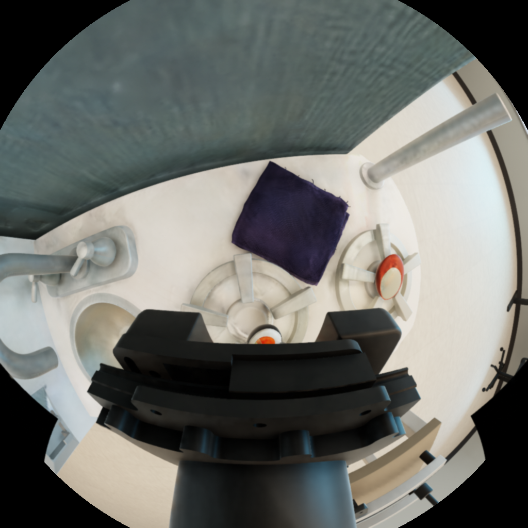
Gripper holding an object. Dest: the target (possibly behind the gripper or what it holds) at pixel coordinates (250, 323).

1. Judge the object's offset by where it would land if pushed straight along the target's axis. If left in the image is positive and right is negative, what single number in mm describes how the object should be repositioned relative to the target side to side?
+6.1 mm
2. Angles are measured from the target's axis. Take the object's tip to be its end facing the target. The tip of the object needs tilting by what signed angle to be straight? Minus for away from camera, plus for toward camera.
+10°
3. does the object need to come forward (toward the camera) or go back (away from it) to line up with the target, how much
forward, 11.3 mm
